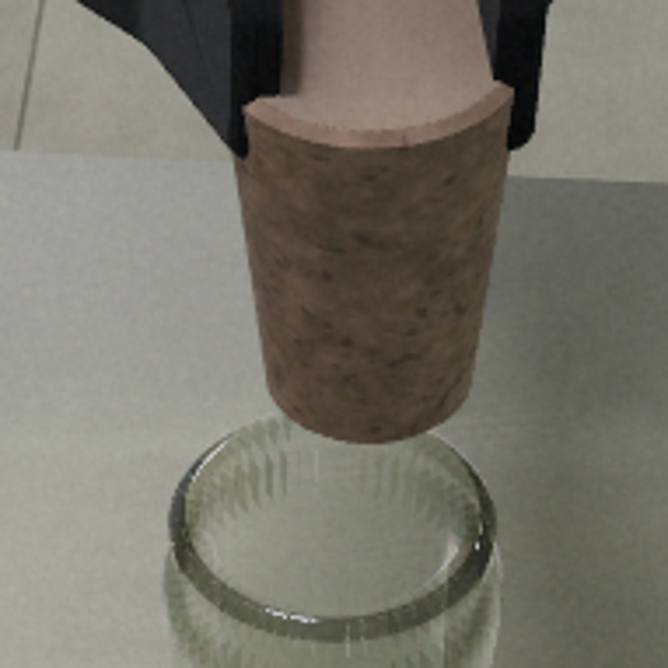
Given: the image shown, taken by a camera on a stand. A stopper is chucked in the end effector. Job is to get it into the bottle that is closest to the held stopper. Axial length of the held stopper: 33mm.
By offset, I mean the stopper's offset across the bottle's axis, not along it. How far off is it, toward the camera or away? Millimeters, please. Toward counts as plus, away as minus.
-1.6 mm
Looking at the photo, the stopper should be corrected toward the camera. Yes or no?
Yes
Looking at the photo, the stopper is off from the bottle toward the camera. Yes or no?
No
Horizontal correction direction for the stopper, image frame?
left
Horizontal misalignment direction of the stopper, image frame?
right
